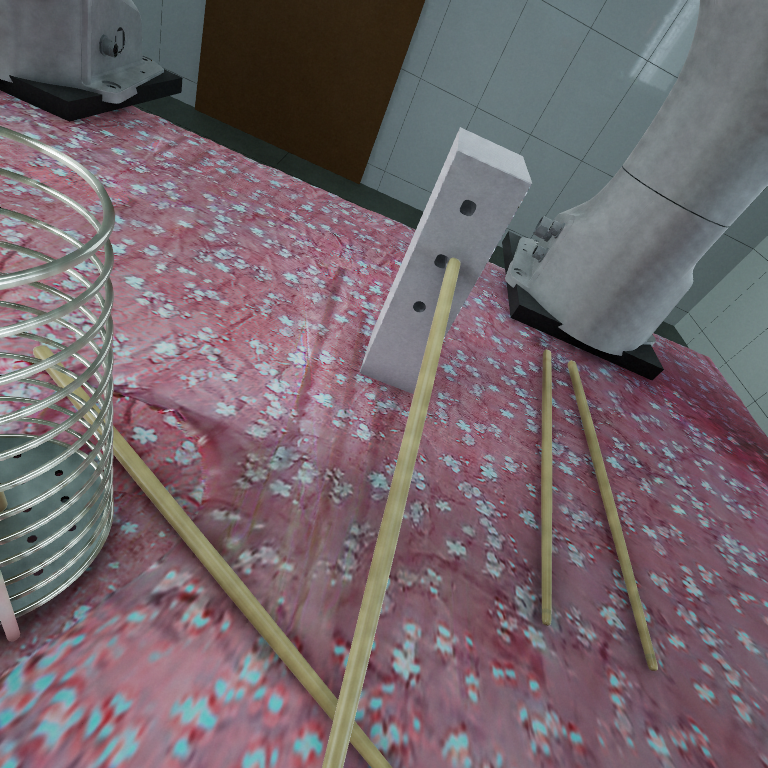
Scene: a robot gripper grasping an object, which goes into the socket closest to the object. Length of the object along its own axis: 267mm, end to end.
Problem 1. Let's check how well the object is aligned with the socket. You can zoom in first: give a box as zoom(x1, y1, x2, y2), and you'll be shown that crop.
zoom(390, 210, 490, 310)
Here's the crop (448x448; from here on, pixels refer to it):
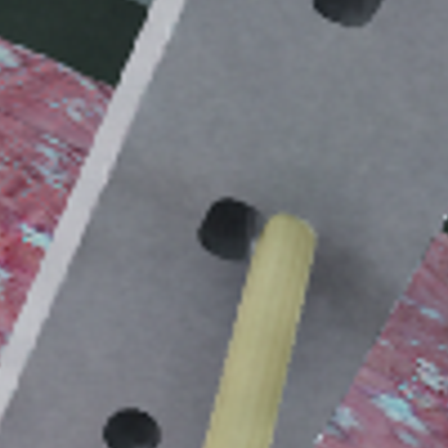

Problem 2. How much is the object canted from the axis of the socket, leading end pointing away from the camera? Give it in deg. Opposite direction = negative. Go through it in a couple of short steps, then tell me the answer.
If it were straight, the object would be seen about 24° from end-on
It's seen about 38° from end-on
Its tail end leans 38 - 24 = 14° further from the camera, so its leading end points nearer to the camera
Answer: -14

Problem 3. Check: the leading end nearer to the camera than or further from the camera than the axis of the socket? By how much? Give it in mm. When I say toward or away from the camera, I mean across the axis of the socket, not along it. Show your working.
Leading end at (289, 229), socket at (232, 230)
Gap along the axis ≈ 3.2 mm
Pushed straight in, it lands at (290, 218)
Its miss has a component of 15.8 px nearer to the camera
Scale that way ≈ 7.57 px/mm
Offset = 15.8 / 7.57 = 2.1 mm
Answer: 2.1 mm nearer

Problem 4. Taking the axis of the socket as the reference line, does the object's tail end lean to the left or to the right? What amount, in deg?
5° left
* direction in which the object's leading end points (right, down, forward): [0.24, -0.79, 0.57]
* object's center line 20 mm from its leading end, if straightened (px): (283, 300)
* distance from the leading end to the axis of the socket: 7.4 mm
